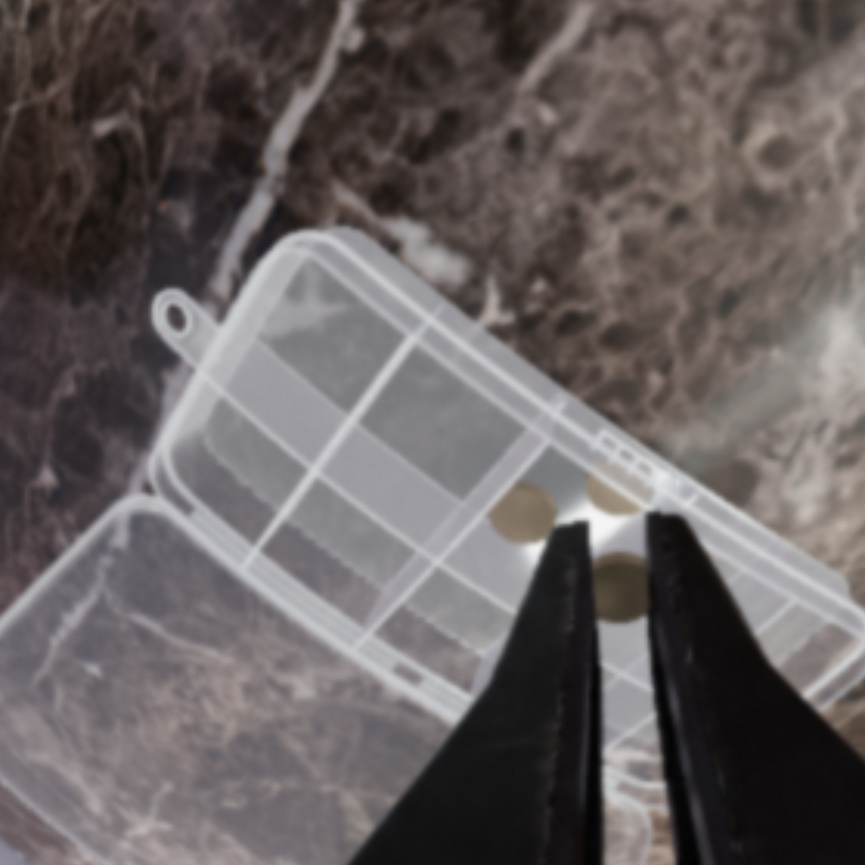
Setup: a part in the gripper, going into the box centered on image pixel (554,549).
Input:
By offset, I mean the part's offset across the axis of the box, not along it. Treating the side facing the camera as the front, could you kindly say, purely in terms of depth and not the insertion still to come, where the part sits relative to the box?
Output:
Behind it

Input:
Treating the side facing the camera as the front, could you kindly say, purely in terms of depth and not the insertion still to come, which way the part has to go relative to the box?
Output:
Toward the front

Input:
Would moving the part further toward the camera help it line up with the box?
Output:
Yes

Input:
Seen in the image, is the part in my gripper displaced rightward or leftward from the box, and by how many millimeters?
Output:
Rightward, 10.3 mm

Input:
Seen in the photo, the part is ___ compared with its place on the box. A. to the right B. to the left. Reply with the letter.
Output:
A
